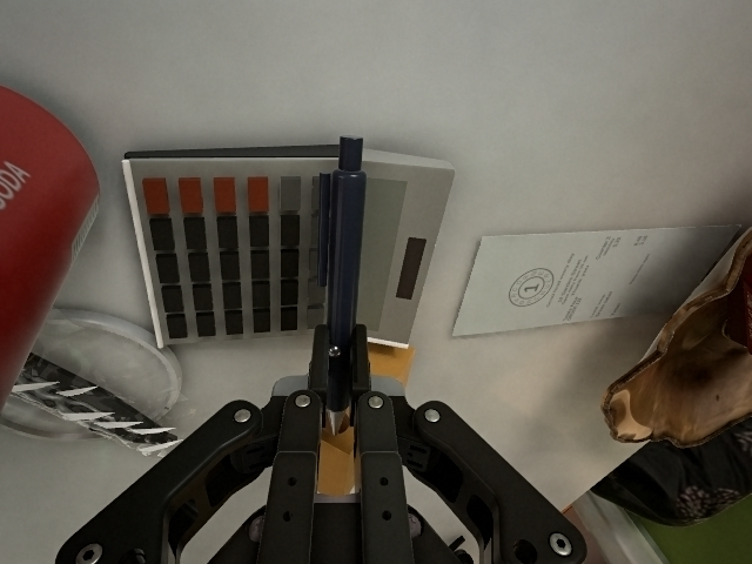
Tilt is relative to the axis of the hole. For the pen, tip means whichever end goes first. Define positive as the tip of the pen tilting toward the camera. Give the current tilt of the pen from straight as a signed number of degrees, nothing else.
11
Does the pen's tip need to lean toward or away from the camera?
It needs to lean away from the camera.
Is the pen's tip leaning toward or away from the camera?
It's leaning toward the camera.
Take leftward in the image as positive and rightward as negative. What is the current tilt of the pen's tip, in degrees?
-2°
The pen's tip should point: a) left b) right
a
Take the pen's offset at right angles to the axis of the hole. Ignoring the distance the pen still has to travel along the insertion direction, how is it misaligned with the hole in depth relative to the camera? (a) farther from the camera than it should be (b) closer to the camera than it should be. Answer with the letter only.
b
